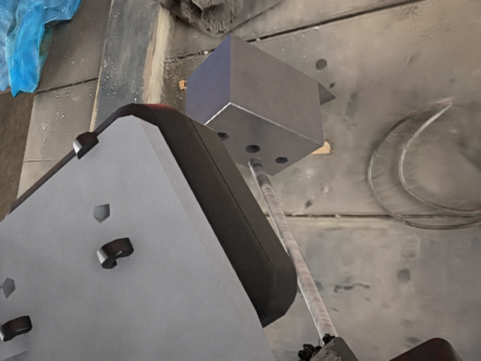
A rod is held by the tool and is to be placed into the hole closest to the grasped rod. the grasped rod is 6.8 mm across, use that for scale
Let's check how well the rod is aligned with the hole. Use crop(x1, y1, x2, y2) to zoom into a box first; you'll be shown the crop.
crop(190, 130, 290, 230)
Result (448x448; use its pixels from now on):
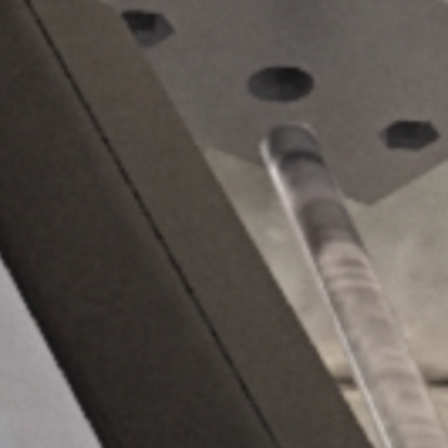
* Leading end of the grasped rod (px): (287, 143)
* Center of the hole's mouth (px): (280, 84)
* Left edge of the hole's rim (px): (245, 85)
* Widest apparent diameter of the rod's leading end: 56 px
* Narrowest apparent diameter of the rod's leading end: 40 px
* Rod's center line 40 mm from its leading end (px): (390, 383)
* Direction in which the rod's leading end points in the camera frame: [-0.25, -0.66, 0.70]
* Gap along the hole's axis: 6.6 mm
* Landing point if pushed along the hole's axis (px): (286, 96)
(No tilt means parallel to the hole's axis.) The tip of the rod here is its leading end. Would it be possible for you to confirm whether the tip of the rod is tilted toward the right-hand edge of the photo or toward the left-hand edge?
It is tilted toward the left-hand edge.
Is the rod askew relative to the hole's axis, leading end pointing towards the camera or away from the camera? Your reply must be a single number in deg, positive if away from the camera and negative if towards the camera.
18
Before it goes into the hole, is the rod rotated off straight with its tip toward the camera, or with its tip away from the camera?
It's rotated with its tip away from the camera.
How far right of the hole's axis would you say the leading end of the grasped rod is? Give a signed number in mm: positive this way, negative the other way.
0.7
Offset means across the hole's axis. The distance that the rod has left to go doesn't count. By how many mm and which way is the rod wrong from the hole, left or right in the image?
0.7 mm right
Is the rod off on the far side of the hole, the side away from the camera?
Yes
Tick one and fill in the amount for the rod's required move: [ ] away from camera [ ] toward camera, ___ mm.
Toward camera, 2.8 mm
